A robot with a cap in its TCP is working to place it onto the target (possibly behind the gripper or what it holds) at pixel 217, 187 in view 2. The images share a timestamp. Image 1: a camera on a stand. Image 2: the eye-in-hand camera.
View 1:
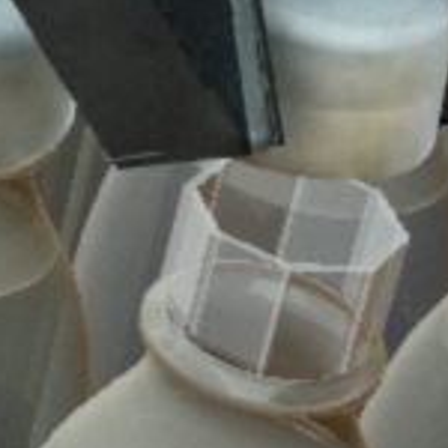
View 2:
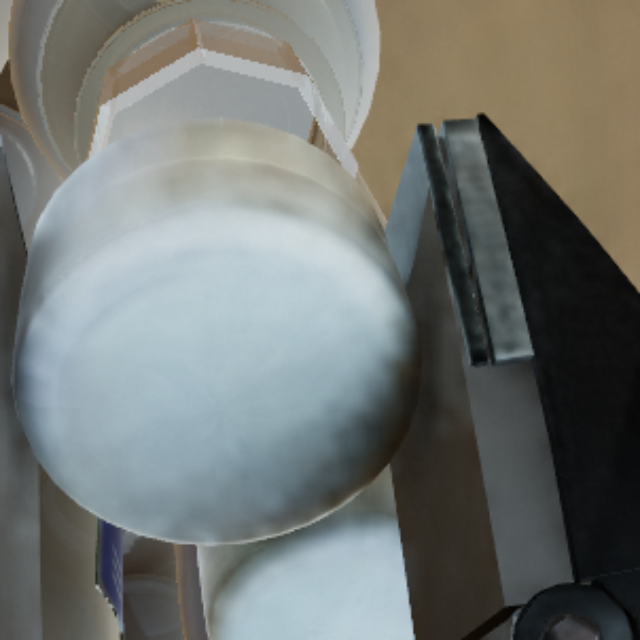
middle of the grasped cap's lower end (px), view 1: [297, 121]
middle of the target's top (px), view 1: [297, 211]
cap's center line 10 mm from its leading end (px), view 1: [312, 42]
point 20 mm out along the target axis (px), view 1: [337, 63]
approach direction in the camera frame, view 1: [-0.23, 0.82, 0.52]
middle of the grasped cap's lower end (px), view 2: [208, 283]
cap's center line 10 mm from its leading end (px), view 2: [214, 347]
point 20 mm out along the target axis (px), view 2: [234, 275]
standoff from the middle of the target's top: 8.6 mm
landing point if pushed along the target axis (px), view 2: [203, 245]
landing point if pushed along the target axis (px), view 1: [280, 183]
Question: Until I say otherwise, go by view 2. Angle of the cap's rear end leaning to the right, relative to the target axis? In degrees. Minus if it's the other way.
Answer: -1.3
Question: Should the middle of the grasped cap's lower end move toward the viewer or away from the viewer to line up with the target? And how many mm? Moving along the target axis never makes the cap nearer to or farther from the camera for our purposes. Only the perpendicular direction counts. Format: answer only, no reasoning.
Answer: 5.6 mm toward
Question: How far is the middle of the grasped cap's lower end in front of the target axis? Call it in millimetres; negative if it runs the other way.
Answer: -5.6
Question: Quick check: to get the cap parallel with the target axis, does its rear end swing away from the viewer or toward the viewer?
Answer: toward
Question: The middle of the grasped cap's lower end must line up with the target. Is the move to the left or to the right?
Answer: right
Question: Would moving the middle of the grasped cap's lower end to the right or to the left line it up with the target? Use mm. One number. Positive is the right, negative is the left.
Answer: +2.2
